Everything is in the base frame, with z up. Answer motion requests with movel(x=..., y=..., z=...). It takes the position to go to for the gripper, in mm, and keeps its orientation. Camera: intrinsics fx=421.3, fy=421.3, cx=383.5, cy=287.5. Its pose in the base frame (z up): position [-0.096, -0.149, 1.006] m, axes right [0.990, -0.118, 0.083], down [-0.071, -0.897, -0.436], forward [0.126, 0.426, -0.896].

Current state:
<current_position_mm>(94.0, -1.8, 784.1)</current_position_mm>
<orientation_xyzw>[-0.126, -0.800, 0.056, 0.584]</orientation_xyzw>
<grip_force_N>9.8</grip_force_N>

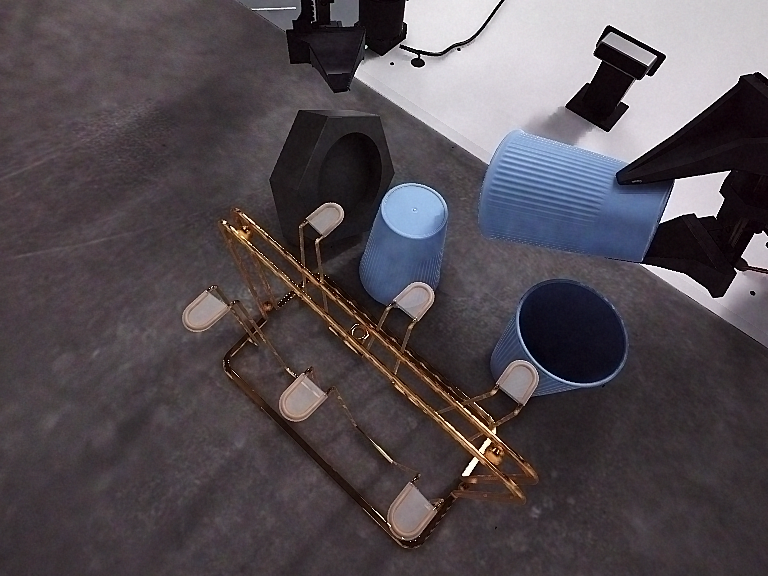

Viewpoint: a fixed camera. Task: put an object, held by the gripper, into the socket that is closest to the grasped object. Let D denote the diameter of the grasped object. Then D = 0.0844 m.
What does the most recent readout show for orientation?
[-0.126, -0.800, 0.056, 0.584]
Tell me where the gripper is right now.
(94.0, -1.8, 784.1)
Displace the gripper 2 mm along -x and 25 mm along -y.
movel(x=92.0, y=-26.8, z=784.1)
